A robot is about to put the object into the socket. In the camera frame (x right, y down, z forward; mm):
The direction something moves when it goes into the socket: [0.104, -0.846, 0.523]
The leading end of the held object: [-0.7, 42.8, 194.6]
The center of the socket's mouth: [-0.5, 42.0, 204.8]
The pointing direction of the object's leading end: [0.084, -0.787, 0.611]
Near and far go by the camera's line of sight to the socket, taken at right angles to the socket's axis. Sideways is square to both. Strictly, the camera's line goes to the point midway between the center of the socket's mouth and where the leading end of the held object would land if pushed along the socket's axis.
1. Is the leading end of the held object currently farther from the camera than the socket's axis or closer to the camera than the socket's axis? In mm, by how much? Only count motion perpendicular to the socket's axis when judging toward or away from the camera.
8.3 mm closer
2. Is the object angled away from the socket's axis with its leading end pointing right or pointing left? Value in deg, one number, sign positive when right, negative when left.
-0.9
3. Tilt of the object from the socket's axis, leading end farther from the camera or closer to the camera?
Farther
